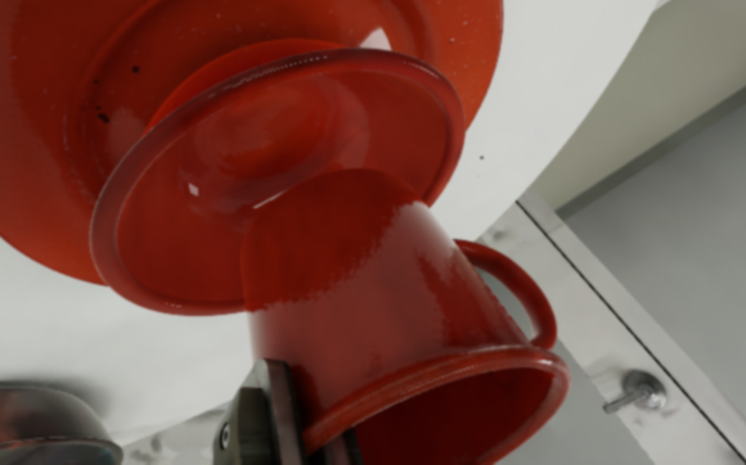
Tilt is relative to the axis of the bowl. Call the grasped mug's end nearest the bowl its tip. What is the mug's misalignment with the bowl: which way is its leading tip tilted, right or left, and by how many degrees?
Right, 3 degrees

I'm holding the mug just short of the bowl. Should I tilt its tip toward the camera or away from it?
Toward the camera.

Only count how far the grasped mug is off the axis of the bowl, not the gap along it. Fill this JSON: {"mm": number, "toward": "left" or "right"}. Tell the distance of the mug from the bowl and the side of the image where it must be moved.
{"mm": 6.4, "toward": "left"}

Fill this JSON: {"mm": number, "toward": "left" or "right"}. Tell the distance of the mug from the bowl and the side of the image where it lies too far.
{"mm": 6.4, "toward": "right"}

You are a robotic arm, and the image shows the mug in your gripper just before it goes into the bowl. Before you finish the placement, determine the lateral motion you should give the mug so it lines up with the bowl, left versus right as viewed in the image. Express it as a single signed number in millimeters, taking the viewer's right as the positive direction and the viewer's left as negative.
-6.4 mm
